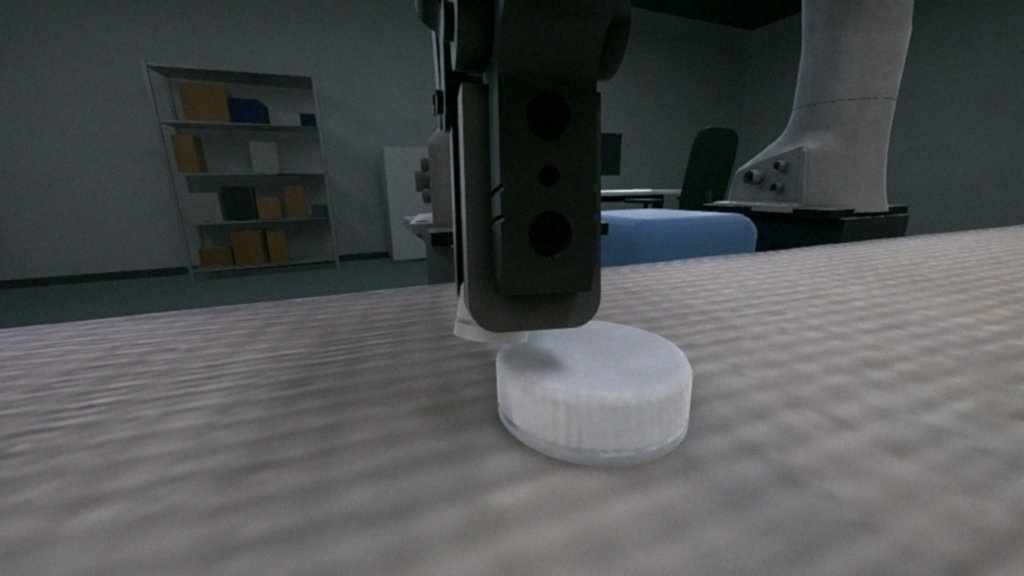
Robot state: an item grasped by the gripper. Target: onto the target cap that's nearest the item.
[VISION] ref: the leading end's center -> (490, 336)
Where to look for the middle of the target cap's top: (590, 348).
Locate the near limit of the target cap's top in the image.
(604, 396)
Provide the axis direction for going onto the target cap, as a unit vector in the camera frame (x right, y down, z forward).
[0.02, 0.97, 0.25]
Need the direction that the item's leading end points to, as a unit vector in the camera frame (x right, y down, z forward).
[-0.11, 0.99, 0.04]
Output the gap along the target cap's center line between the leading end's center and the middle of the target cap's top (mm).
4.7
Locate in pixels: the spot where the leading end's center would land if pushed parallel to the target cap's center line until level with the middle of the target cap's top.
(491, 359)
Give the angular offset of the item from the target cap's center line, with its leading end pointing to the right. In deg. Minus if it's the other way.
-6
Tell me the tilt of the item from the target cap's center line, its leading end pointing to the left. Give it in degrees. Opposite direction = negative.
6
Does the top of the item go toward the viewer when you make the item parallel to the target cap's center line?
Yes
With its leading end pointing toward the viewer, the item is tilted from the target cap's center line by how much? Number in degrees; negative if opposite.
13
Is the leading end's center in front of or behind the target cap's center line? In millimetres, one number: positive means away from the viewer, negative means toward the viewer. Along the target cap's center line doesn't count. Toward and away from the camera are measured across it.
-5.8
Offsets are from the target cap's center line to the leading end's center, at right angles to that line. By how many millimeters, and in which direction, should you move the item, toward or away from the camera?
5.8 mm away from the camera
